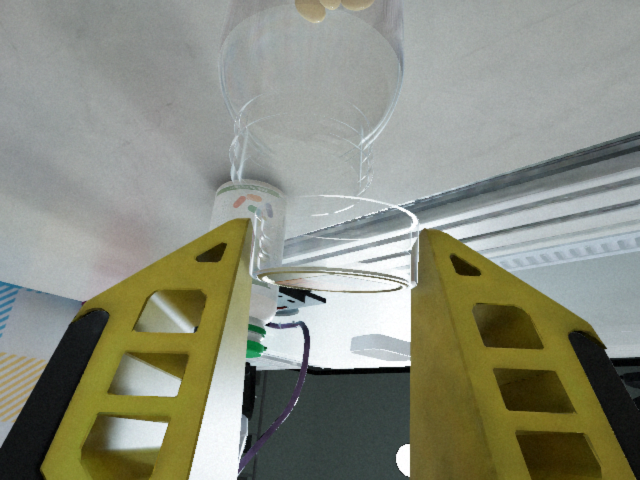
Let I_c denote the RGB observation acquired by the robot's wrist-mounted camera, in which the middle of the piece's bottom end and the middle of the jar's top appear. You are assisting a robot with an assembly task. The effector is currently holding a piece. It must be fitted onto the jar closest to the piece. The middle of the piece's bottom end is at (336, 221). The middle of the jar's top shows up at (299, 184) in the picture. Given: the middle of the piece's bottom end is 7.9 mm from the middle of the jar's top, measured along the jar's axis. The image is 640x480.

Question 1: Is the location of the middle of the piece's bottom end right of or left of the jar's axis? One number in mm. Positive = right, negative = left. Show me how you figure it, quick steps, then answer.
Leading end at (336, 221), jar at (299, 184)
Gap along the axis ≈ 7.9 mm
Pushed straight on, it lands at (337, 192)
Its miss has a component of 38.9 px right
Scale that way ≈ 4.09 px/mm
Offset = 38.9 / 4.09 = 9.5 mm
So: 9.5
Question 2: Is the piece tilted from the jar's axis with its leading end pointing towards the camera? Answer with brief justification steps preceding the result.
If it were straight, the piece would be seen about 64° from end-on
It's seen about 75° from end-on
Its rear end leans 75 - 64 = 11° away from the camera, so its leading end points towards the camera
So: Yes
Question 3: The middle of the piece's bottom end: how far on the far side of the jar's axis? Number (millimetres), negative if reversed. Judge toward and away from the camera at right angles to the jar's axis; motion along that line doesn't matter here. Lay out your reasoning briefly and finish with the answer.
Leading end at (336, 221), jar at (299, 184)
Gap along the axis ≈ 7.9 mm
Pushed straight on, it lands at (337, 192)
Its miss has a component of 4.5 px away from the camera
Scale that way ≈ 2.09 px/mm
Offset = 4.5 / 2.09 = 2.2 mm
So: 2.2
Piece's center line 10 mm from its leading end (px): (333, 262)
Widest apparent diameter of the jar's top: 139 px
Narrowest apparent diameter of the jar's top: 72 px
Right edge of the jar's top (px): (368, 190)
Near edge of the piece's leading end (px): (342, 195)
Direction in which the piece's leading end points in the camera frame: [0.07, -0.97, 0.22]
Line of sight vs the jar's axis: 59°
